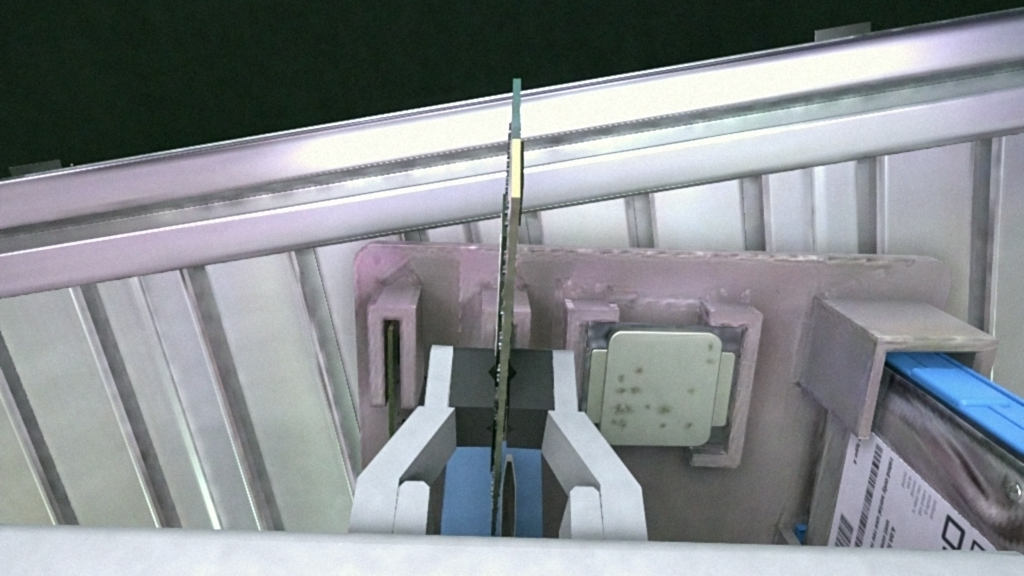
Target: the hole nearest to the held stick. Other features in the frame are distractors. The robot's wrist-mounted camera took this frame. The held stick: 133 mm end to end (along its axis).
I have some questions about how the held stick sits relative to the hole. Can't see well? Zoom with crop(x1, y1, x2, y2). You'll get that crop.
crop(290, 106, 760, 576)
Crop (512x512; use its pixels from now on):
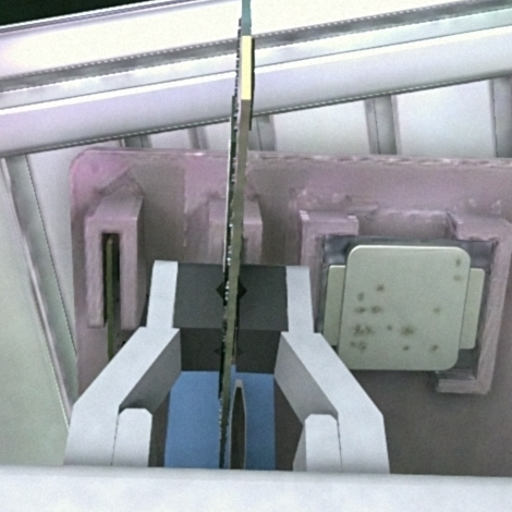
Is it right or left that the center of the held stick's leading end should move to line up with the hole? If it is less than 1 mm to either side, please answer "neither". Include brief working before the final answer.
Leading end at [222, 414], hole at [237, 437]
Gap along the axis ≈ 5.2 mm
Pushed straight in, it lands at [222, 421]
Its miss has a component of 16.1 px left
Scale that way ≈ 3.47 px/mm
Offset = 16.1 / 3.47 = 4.6 mm
So: Right
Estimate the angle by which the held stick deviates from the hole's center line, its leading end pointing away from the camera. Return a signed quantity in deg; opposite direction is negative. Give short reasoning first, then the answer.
Leading end at [222, 414]
50 mm back along its center line: [228, 324]
If it were straight, that would be at [226, 321]
The difference has a component of 3.5 px closer to the camera
At about 3.74 px/mm, that's 3.5 / 3.74 = 0.9 mm
Its rear end leans asin(0.9 / 50) = 1° that way, so its leading end points farther from the camera
So: 1
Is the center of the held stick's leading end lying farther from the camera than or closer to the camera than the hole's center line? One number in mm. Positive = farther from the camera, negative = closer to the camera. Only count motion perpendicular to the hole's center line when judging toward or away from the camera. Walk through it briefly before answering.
Leading end at [222, 414], hole at [237, 437]
Gap along the axis ≈ 5.2 mm
Pushed straight in, it lands at [222, 421]
Its miss has a component of 15.3 px farther from the camera
Scale that way ≈ 3.35 px/mm
Offset = 15.3 / 3.35 = 4.6 mm
So: 4.6
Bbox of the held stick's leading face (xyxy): [218, 364, 226, 468]
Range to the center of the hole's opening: 21.7 cm
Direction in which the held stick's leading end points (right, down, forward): [-0.05, 0.64, 0.76]
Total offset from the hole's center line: 6.5 mm
